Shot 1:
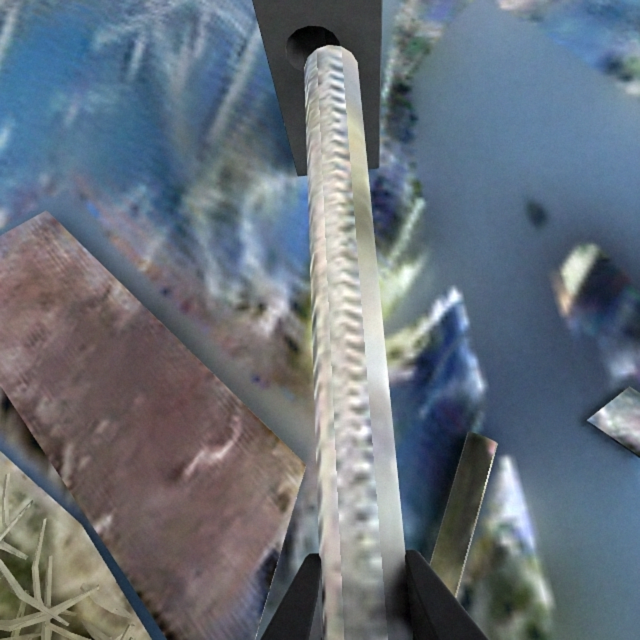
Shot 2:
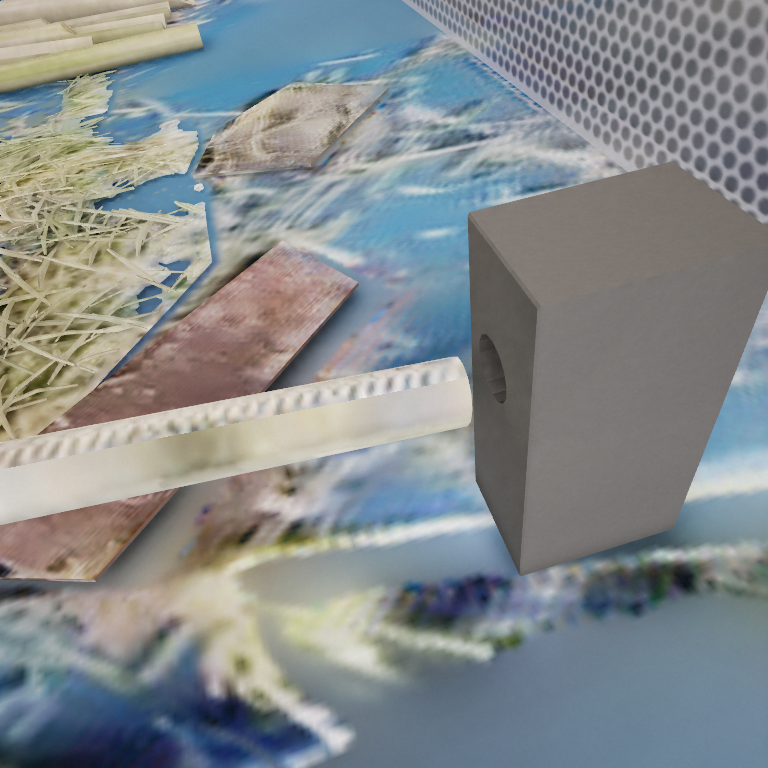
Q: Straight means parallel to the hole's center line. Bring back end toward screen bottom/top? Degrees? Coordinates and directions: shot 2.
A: Toward screen bottom, 4°
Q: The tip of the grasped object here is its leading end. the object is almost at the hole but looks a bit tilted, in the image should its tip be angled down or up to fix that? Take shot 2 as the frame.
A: its tip should be angled up.
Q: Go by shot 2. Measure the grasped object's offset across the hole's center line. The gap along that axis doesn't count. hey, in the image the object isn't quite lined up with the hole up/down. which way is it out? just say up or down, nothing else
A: down
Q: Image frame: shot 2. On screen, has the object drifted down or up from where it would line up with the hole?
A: Down
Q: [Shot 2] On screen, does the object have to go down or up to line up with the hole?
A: Up
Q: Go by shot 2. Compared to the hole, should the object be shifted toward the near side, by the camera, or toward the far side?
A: Toward the far side, 5.2 mm.
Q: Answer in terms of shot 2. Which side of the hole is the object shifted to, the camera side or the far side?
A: The camera side, 5.2 mm.
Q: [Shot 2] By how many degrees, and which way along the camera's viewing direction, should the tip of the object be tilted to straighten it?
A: 5° toward the camera
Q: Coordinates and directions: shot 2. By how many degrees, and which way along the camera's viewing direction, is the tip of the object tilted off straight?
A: 5° away from the camera
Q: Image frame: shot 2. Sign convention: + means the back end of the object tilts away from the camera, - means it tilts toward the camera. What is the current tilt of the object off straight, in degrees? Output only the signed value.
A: -5
